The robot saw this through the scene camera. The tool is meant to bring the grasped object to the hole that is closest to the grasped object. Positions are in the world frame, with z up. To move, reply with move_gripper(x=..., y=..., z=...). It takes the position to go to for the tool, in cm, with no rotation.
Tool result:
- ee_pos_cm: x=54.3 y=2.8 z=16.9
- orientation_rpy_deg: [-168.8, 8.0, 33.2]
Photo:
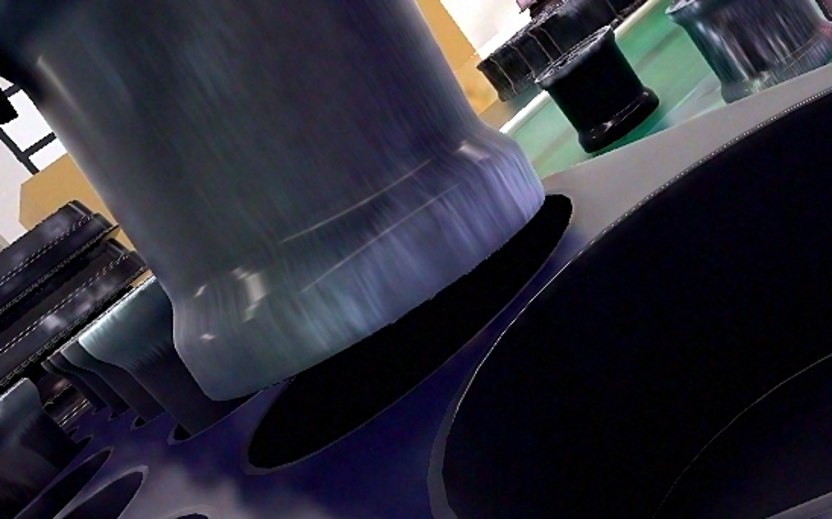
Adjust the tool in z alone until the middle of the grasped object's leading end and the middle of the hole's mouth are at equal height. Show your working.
Now at x=54.3 y=2.8 z=16.9
Move by x=0.0 y=0.0 z=-0.7
x: 54.3 + 0.0 = 54.3
y: 2.8 + 0.0 = 2.8
z: 16.9 - 0.7 = 16.2
Final answer: move_gripper(x=54.3, y=2.8, z=16.2)
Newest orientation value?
[-168.8, 8.0, 33.2]
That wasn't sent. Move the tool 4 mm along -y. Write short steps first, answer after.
Now at x=54.3 y=2.8 z=16.9
Move by x=0.0 y=-0.4 z=0.0
x: 54.3 + 0.0 = 54.3
y: 2.8 - 0.4 = 2.4
z: 16.9 + 0.0 = 16.9
Final answer: move_gripper(x=54.3, y=2.4, z=16.9)
